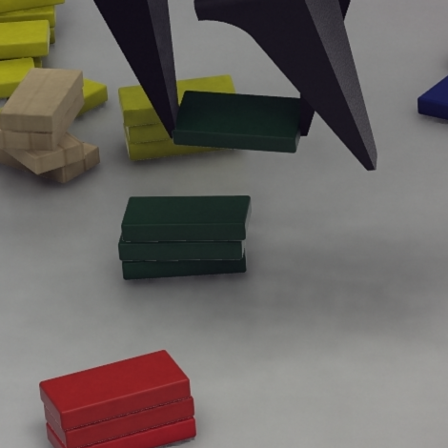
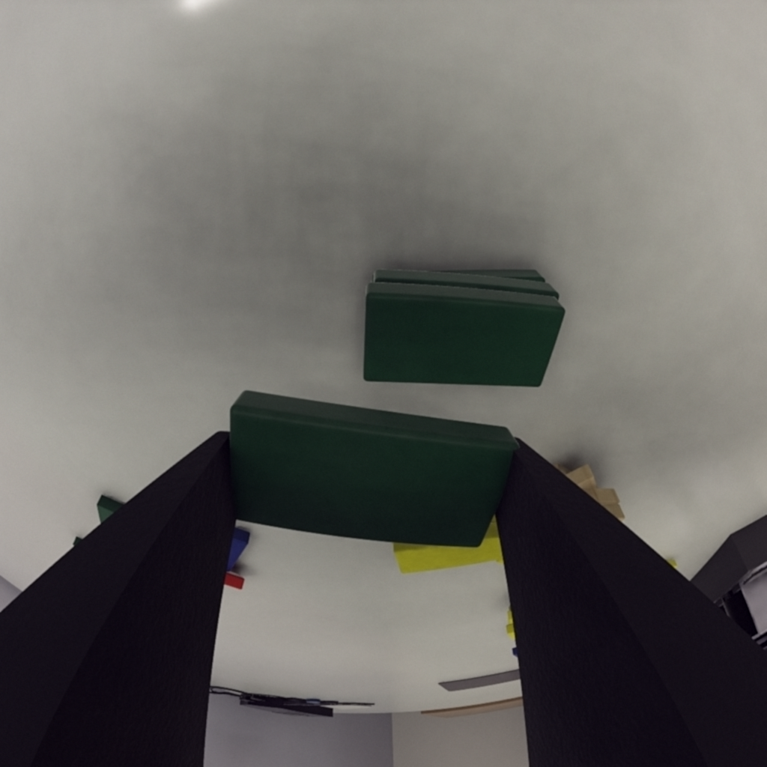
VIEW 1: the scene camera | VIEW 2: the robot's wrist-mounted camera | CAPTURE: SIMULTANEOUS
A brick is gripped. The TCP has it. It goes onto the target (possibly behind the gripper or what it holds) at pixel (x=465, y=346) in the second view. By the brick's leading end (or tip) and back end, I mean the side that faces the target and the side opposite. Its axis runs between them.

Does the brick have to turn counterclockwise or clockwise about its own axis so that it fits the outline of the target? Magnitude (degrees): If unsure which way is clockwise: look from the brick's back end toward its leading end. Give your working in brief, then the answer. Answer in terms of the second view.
Across its leading end, its midline runs from (241, 446) to (490, 478)
Matched to the target, that would run from (242, 459) to (493, 466)
So it's rolled about 7° clockwise
=> 7° counterclockwise

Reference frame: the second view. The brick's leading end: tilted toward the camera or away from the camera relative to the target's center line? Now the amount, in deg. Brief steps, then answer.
Leading end at (368, 465)
10 mm back along its center line: (368, 505)
If it were straight, that would be at (368, 517)
The difference has a component of 10.7 px toward the camera
At about 4.0 px/mm, that's 10.7 / 4.0 = 2.7 mm
Its back end leans asin(2.7 / 10) = 16° that way, so its leading end points away from the camera
=> 16° away

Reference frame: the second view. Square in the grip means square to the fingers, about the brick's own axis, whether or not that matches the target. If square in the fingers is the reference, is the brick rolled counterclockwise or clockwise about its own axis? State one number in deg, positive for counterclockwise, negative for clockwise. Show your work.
Across its leading end, its midline runs from (241, 446) to (490, 478)
Square in the fingers, that would run from (242, 460) to (494, 465)
So it's rolled about 7° clockwise
=> -7

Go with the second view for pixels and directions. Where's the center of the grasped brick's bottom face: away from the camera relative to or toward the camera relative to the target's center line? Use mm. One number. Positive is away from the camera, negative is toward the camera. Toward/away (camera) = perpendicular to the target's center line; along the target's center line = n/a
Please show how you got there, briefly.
The second view: leading end at (368, 465), target at (465, 346)
The first view: leading end at (240, 129), target at (185, 209)
Let g be the gap along the axis, d the offset away from the second view's camera, and s the offset to the right in the second view
s ≈ -20.8 mm
In the second view it looks 12.8 mm out along the axis: 0.57 g + 0.8 d + 0.19 s = 12.8
In the first view it looks 25.2 mm out along the axis: 0.89 g + 0.45 d - 0.04 s = 25.2
Solving: g = 26.2 mm, d = 2.2 mm
=> 2.2

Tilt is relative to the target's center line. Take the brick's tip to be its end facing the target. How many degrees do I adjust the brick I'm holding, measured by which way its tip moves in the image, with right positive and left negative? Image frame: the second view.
4°

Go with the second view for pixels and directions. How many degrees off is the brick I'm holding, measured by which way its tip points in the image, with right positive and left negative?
-4°

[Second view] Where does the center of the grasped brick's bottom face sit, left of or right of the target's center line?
Left

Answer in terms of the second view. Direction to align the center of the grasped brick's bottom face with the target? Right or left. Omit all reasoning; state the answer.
Right
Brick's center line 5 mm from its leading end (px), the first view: (239, 118)
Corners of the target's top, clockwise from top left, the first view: (128, 195), (251, 193), (245, 223), (119, 224)
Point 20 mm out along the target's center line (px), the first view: (181, 156)
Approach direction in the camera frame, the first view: [0.07, 0.88, 0.47]
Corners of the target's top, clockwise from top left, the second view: (364, 293), (569, 308), (541, 390), (361, 384)
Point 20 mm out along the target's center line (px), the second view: (487, 410)
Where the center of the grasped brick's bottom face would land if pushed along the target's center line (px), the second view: (369, 370)
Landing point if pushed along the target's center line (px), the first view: (245, 198)

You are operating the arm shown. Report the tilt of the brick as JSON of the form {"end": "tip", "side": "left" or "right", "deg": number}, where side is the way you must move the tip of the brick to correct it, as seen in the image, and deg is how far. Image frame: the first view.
{"end": "tip", "side": "left", "deg": 2}

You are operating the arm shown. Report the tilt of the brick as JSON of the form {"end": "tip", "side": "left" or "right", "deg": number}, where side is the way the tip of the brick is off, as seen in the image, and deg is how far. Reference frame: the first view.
{"end": "tip", "side": "right", "deg": 2}
